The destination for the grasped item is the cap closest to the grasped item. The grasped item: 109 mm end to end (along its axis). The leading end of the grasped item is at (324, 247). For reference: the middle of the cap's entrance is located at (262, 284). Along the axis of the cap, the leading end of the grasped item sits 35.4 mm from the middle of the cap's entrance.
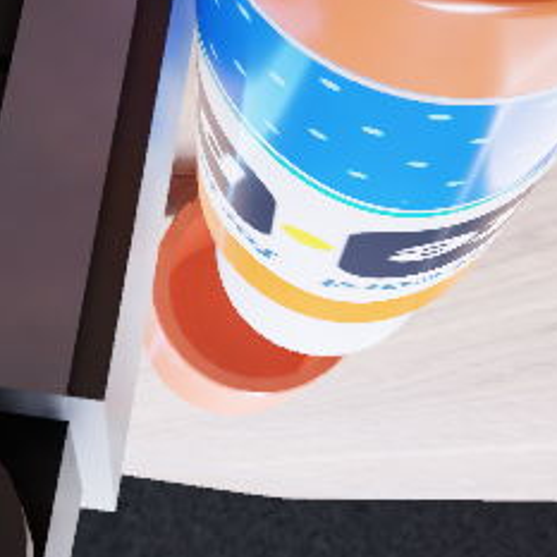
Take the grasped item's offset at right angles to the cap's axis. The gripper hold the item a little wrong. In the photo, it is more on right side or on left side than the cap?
Right side
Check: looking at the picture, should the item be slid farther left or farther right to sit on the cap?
Farther left
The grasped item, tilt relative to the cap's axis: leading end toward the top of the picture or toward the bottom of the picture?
down
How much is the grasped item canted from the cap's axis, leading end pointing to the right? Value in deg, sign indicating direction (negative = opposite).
4
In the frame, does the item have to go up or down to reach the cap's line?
It has to go up in the frame.
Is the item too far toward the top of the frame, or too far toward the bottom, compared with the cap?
Too far toward the bottom
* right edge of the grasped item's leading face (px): (432, 247)
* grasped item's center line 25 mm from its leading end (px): (344, 190)
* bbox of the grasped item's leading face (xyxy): [217, 142, 432, 355]
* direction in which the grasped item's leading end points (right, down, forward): [-0.03, 0.26, 0.96]
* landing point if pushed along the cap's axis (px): (282, 296)
